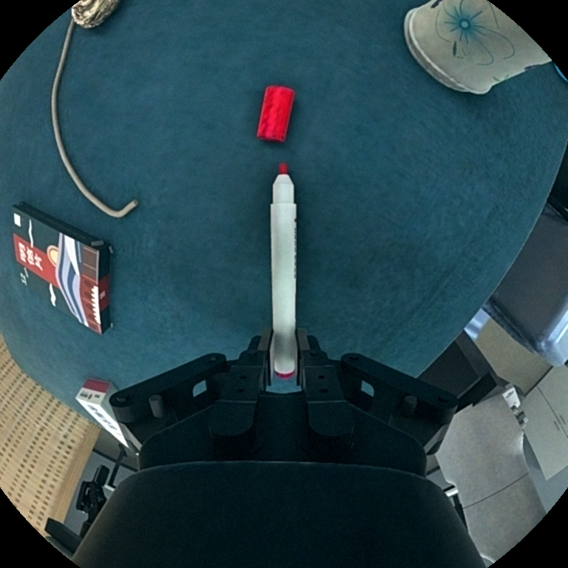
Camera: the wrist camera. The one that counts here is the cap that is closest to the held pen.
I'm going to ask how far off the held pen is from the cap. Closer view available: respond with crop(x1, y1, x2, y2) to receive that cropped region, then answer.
crop(240, 110, 360, 230)
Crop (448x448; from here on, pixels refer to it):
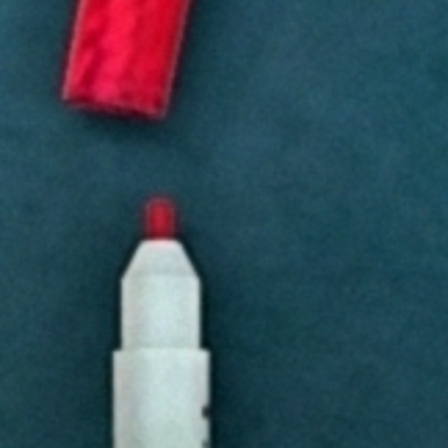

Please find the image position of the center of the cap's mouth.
(113, 109)

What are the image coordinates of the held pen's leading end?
(159, 200)

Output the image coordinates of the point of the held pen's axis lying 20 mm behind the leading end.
(160, 325)

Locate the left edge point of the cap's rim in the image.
(68, 103)

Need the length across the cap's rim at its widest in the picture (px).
90

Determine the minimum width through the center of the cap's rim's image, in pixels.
6

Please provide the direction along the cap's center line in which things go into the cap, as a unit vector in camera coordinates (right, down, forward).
[0.18, -0.85, -0.49]

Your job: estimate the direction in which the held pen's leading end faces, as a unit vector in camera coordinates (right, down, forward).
[-0.01, -0.97, -0.26]

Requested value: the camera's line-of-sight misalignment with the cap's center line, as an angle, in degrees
86

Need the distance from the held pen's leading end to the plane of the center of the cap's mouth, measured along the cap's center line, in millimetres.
13

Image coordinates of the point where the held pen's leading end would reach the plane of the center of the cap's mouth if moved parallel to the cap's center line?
(175, 119)

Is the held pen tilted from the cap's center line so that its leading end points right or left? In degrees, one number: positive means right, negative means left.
-10

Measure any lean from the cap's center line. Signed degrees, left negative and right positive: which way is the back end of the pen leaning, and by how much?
+10°

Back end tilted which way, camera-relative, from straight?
Toward the camera.

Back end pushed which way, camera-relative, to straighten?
Away from the camera.

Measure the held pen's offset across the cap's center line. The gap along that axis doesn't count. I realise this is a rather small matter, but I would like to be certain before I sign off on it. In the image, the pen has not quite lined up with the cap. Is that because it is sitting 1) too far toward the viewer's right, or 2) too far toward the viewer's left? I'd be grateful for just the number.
1

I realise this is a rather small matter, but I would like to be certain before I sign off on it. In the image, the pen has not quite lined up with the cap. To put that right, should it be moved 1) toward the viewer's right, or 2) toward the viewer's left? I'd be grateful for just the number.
2
